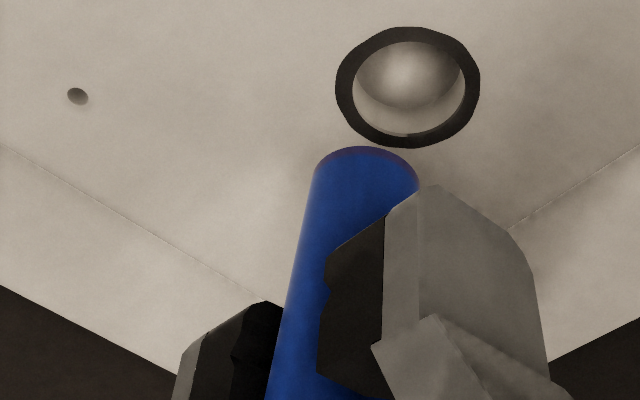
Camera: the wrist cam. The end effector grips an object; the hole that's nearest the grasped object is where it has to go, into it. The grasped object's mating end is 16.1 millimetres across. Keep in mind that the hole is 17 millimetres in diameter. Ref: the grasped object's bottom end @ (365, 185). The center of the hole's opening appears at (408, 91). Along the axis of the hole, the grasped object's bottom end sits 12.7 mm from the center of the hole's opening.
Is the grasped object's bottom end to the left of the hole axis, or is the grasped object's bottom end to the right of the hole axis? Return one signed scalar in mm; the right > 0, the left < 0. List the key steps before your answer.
Leading end at (365, 185), hole at (408, 91)
Gap along the axis ≈ 12.7 mm
Pushed straight in, it lands at (367, 134)
Its miss has a component of 40.4 px to the left
Scale that way ≈ 6.4 px/mm
Offset = 40.4 / 6.4 = 6.3 mm
=> -6.3
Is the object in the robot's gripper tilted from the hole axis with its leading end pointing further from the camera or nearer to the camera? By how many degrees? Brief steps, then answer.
If it were straight, the object would be seen about 40° from end-on
It's seen about 43° from end-on
Its tail end leans 43 - 40 = 3° further from the camera, so its leading end points nearer to the camera
=> Nearer, 3°
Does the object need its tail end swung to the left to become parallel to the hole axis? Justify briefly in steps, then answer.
Leading end at (365, 185)
30 mm back along its center line: (341, 358)
If it were straight, that would be at (359, 352)
The difference has a component of 18.4 px to the left
At about 8.57 px/mm, that's 18.4 / 8.57 = 2.1 mm
Its tail end leans asin(2.1 / 30) = 4° that way, so its leading end points to the right
=> No
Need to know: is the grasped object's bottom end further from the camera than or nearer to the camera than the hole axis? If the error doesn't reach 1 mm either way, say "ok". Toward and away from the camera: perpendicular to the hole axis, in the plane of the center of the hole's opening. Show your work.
Leading end at (365, 185), hole at (408, 91)
Gap along the axis ≈ 12.7 mm
Pushed straight in, it lands at (367, 134)
Its miss has a component of 42.7 px further from the camera
Scale that way ≈ 5.29 px/mm
Offset = 42.7 / 5.29 = 8.1 mm
=> Further
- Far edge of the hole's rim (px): (407, 137)
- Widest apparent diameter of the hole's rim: 113 px
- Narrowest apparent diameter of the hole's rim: 95 px
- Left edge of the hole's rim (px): (351, 92)
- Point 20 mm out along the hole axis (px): (411, 174)
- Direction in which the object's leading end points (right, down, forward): [0.14, -0.69, 0.71]
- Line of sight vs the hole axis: 33°
